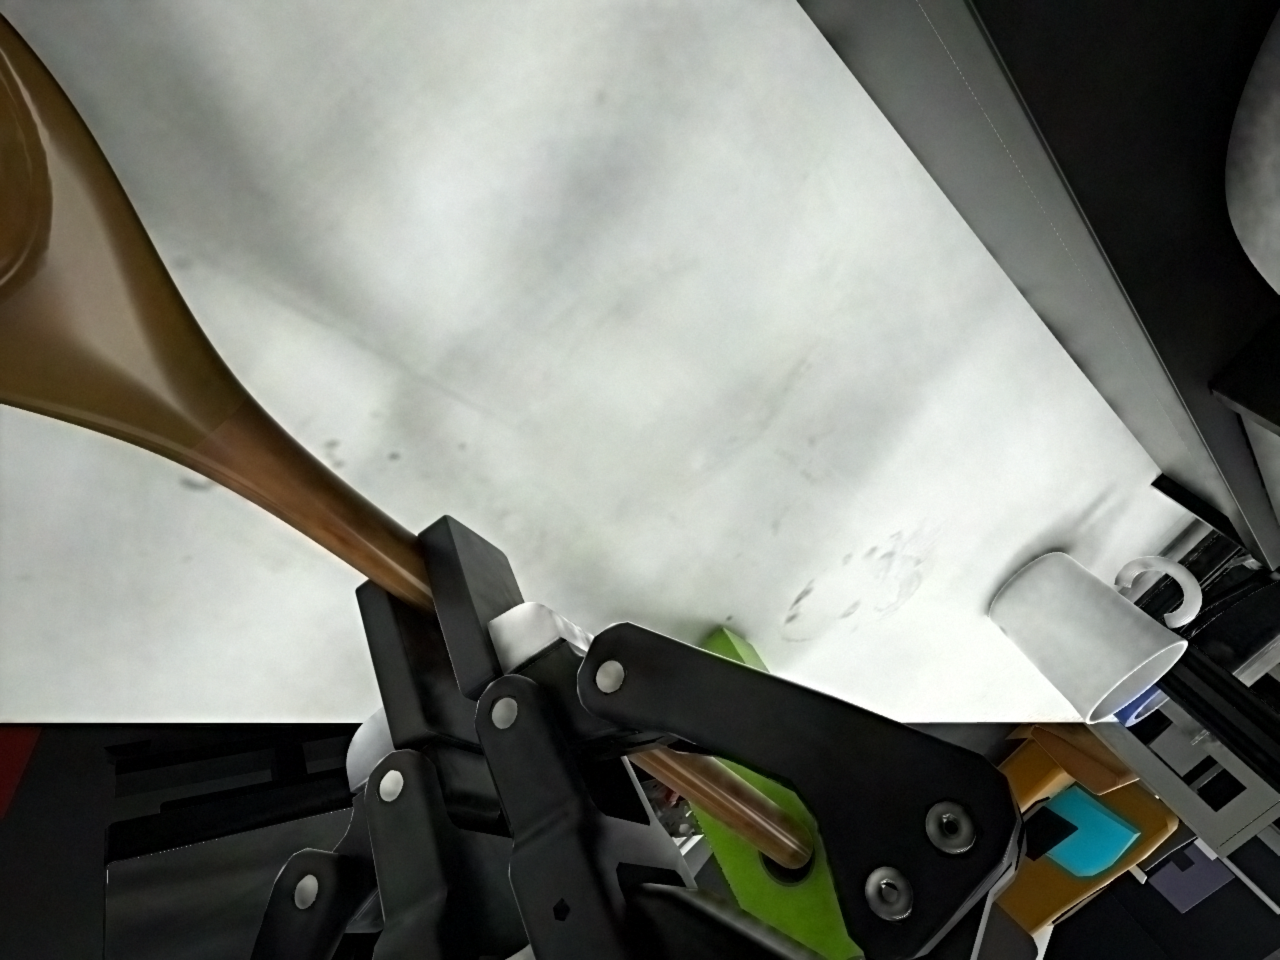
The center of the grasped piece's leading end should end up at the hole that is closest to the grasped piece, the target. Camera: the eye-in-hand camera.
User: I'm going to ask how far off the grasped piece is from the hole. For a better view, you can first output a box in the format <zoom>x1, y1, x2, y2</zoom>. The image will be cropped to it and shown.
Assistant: <zoom>690, 750, 860, 920</zoom>
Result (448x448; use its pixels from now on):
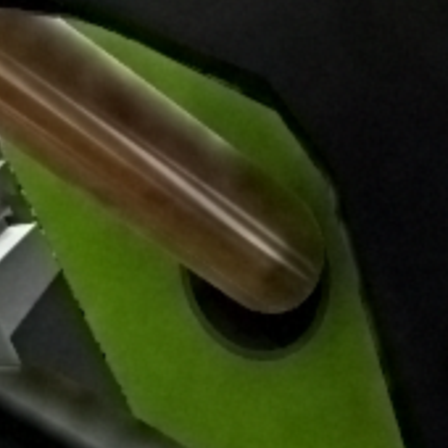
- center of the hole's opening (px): (253, 268)
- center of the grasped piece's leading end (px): (273, 252)
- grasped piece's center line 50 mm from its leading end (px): (125, 143)
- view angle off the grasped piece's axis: 24°
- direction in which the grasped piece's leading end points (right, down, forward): [0.50, 0.58, 0.64]
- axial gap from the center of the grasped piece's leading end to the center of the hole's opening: 4 mm
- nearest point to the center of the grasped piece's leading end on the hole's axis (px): (241, 267)
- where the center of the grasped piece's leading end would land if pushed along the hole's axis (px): (284, 253)

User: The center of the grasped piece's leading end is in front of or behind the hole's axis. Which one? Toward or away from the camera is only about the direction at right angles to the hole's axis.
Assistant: in front

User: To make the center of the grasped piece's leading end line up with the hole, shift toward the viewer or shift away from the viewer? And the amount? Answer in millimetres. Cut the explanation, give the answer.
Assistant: away, 5 mm

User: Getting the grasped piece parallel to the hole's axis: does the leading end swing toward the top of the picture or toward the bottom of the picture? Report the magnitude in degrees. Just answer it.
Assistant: up, 12°

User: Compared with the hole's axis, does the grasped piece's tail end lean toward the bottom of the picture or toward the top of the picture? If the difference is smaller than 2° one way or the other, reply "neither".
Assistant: up

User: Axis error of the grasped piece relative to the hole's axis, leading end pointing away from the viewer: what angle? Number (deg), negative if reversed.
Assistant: 0
